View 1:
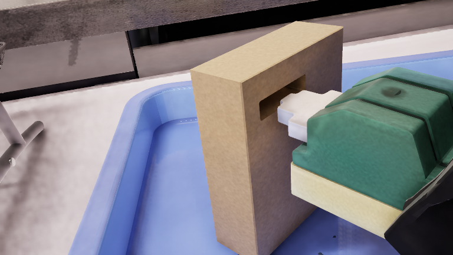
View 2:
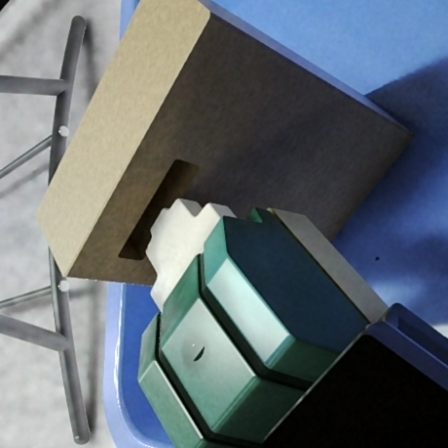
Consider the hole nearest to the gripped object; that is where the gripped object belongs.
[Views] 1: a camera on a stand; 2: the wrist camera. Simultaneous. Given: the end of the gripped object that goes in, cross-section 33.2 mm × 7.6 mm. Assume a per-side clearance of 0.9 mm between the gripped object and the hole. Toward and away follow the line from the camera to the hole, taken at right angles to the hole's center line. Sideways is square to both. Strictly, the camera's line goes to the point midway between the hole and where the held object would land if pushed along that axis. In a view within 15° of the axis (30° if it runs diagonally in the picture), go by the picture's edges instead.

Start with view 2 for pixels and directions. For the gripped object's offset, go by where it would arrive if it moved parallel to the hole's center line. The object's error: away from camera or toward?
Away from the camera.

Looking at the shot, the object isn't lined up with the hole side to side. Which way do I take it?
Left

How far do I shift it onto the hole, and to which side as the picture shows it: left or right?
0.8 mm to the left

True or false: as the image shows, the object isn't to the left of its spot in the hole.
True

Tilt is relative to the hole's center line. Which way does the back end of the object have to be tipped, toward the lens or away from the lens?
Toward the lens

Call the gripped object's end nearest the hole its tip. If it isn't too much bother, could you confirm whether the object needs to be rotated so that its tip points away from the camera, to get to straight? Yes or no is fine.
Yes
